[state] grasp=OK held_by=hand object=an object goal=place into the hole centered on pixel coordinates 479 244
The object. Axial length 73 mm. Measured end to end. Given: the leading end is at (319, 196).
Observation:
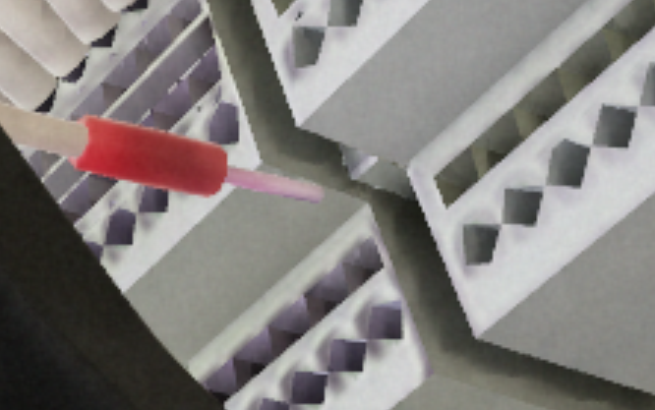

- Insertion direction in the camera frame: [0.85, 0.29, 0.44]
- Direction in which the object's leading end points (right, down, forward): [0.88, 0.33, 0.35]
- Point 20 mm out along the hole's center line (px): (291, 180)
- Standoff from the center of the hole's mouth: 22 mm
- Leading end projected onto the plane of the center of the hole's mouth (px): (535, 270)
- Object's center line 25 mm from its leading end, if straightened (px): (44, 102)

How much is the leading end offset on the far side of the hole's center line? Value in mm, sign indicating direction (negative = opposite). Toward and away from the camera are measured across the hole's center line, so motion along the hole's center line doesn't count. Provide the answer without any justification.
-7

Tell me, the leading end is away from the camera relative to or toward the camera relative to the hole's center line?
Toward

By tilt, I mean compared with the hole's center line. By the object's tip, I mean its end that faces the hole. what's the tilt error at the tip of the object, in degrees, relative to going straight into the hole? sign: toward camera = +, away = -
+5.2°

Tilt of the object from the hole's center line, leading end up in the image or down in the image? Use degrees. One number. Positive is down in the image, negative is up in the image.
1.2

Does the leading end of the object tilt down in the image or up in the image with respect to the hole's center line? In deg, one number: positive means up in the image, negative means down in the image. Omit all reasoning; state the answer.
-1.2
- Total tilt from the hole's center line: 5.4 degrees
